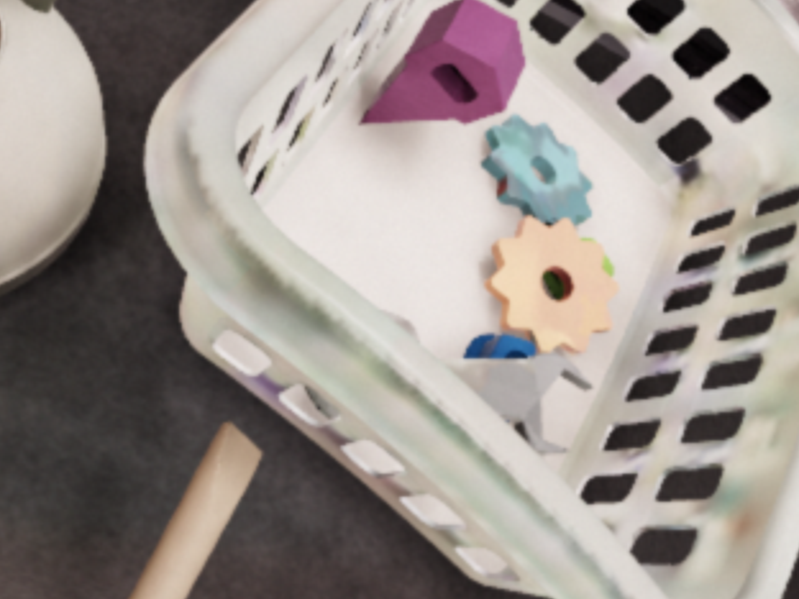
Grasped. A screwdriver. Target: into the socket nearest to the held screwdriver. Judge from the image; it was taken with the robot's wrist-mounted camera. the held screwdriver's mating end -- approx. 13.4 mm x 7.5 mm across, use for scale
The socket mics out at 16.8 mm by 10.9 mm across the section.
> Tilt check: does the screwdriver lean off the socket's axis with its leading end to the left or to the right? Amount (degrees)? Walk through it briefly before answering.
Leading end at (243, 436)
30 mm back along its center line: (192, 534)
If it were straight, that would be at (186, 534)
The difference has a component of 4.6 px to the right
At about 4.07 px/mm, that's 4.6 / 4.07 = 1.1 mm
Its rear end leans asin(1.1 / 30) = 2° that way, so its leading end points to the left
Answer: Left, 2 degrees

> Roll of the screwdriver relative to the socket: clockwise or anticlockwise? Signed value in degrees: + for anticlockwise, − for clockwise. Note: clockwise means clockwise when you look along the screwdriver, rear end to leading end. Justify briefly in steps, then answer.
Across its leading end, its midline runs from (227, 420) to (260, 452)
Matched to the socket, that would run from (225, 421) to (261, 452)
So it's rolled about 5° clockwise
Answer: -5

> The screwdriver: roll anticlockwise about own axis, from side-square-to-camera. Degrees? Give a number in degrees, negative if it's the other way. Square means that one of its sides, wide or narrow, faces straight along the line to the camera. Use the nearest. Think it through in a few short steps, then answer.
Across its leading end, its midline runs from (227, 420) to (260, 452)
Square to the camera, that would run from (220, 424) to (266, 449)
So it's rolled about 33° clockwise
Answer: -33

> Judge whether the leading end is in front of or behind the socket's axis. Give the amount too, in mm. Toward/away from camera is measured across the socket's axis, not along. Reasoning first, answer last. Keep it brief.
Leading end at (243, 436), socket at (454, 83)
Gap along the axis ≈ 156.7 mm
Pushed straight in, it lands at (446, 71)
Its miss has a component of 7.3 px toward the viewer
Scale that way ≈ 2.03 px/mm
Offset = 7.3 / 2.03 = 3.6 mm
Answer: In front, 3.6 mm

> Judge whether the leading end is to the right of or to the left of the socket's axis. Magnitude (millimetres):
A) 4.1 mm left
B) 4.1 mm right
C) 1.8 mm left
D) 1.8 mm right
A

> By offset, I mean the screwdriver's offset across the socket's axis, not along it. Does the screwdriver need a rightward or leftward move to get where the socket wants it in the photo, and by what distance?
Rightward, 4.1 mm

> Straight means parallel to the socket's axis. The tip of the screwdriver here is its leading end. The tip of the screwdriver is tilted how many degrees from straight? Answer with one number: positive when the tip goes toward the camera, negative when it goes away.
-5°

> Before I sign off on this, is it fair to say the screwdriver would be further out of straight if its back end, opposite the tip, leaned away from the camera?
No
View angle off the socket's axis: 42 degrees
